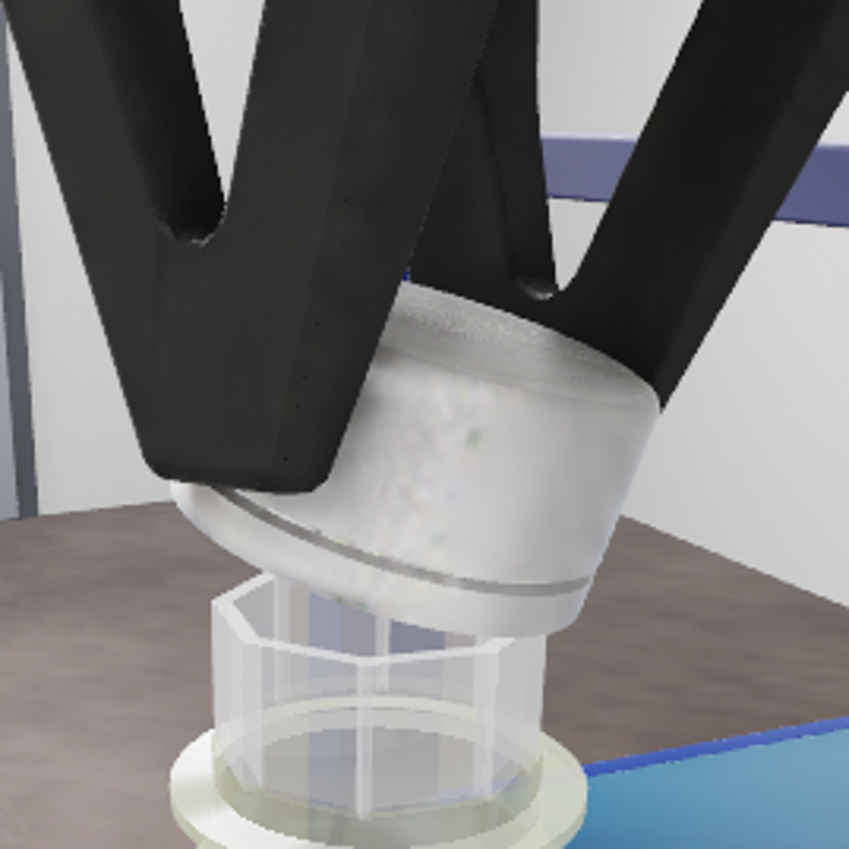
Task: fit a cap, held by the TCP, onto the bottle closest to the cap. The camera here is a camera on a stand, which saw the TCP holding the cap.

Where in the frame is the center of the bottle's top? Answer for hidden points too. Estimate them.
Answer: (377, 605)

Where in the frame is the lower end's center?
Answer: (374, 536)

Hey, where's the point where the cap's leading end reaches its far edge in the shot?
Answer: (378, 478)

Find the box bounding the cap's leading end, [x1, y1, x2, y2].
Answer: [171, 454, 578, 637]

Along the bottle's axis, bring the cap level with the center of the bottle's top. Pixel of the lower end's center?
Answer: (373, 606)

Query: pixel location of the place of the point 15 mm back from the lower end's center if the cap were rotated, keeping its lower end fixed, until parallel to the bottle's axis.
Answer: (379, 327)

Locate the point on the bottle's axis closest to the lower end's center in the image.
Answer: (379, 535)

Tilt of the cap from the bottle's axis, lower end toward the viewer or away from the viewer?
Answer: Away

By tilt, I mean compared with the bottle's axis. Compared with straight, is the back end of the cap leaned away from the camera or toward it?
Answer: Toward the camera

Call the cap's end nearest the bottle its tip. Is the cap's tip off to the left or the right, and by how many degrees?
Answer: The left, 17°

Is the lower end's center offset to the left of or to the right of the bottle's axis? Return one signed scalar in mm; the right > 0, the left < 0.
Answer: 0

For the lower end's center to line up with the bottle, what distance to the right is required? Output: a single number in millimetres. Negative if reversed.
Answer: 0
